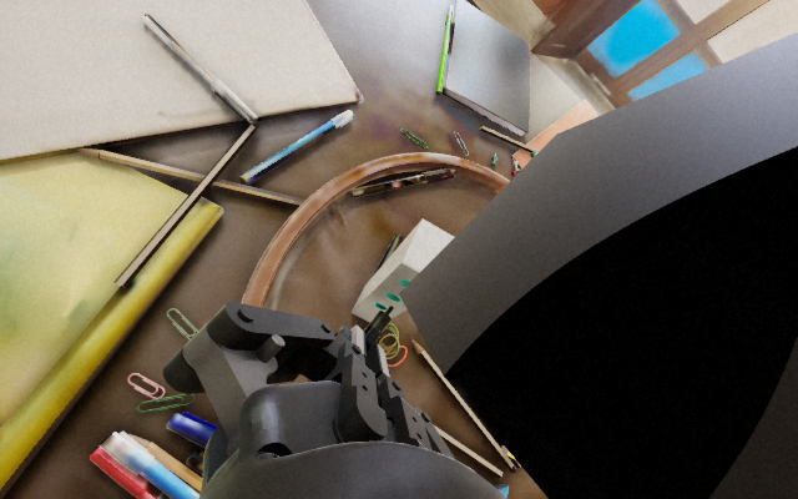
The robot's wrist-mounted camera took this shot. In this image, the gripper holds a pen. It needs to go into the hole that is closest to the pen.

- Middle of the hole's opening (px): (392, 297)

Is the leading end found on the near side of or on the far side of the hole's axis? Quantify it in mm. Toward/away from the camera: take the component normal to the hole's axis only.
Unclear from this view: somewhere between 5 mm to the near side and 6 mm to the far side. I'd look again from closer, or from another side.
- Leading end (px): (392, 306)
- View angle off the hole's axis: 71°
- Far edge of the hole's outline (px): (391, 299)
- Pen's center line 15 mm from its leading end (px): (377, 325)

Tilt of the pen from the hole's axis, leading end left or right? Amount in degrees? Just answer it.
13° right

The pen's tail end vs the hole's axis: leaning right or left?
Left
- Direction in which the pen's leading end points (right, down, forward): [0.59, -0.69, 0.42]

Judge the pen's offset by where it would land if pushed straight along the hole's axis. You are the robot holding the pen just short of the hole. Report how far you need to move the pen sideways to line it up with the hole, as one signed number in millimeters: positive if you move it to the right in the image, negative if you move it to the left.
-2 mm

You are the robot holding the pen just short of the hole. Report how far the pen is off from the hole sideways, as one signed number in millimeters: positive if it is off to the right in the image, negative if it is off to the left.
+2 mm
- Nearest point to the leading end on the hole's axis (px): (389, 305)
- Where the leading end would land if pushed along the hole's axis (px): (396, 298)
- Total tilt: 13°
